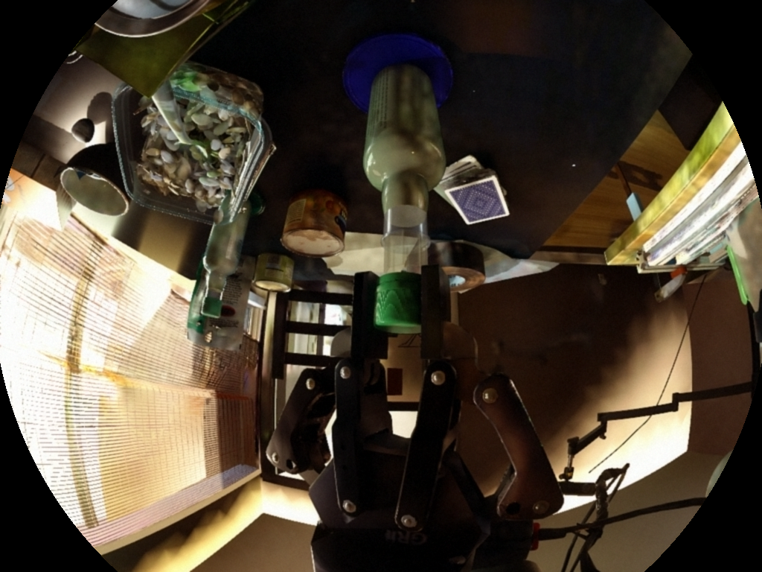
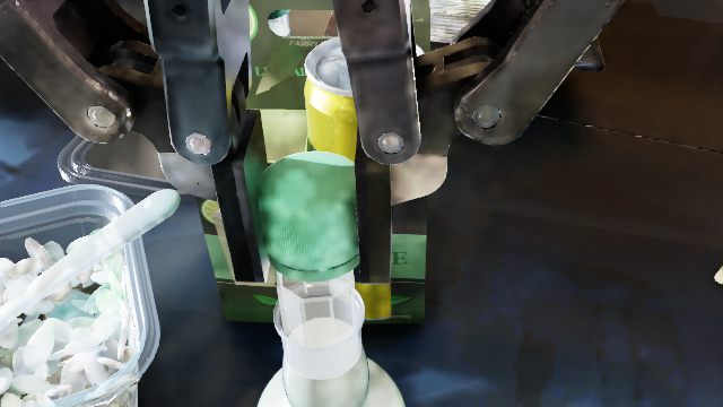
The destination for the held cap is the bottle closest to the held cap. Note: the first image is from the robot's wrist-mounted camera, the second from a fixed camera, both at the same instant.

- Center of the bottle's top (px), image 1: (405, 272)
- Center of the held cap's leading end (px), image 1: (404, 282)
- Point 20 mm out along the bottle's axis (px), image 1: (405, 314)
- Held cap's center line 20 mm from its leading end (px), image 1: (402, 326)
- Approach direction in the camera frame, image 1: [0.03, -0.95, 0.30]
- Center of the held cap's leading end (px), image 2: (317, 247)
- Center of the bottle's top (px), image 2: (315, 273)
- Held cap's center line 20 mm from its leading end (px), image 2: (310, 182)
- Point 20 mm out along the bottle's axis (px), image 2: (308, 213)
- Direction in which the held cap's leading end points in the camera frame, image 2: [0.03, 0.79, 0.61]
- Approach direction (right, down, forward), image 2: [0.03, 0.76, 0.65]
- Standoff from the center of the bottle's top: 6.1 mm
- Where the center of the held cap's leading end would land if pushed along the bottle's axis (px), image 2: (318, 264)
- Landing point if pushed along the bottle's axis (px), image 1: (404, 269)
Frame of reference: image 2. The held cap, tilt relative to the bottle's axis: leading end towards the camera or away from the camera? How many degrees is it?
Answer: Towards, 3°
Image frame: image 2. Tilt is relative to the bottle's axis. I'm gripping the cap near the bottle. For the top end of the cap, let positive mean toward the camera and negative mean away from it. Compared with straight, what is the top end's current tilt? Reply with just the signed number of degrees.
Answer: -3
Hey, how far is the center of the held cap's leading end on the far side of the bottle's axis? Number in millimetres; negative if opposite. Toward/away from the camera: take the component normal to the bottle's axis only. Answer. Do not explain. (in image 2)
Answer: +2.8
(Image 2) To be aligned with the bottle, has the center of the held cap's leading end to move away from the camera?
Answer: No
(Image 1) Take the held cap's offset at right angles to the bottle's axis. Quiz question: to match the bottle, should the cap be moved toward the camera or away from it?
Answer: Away from it
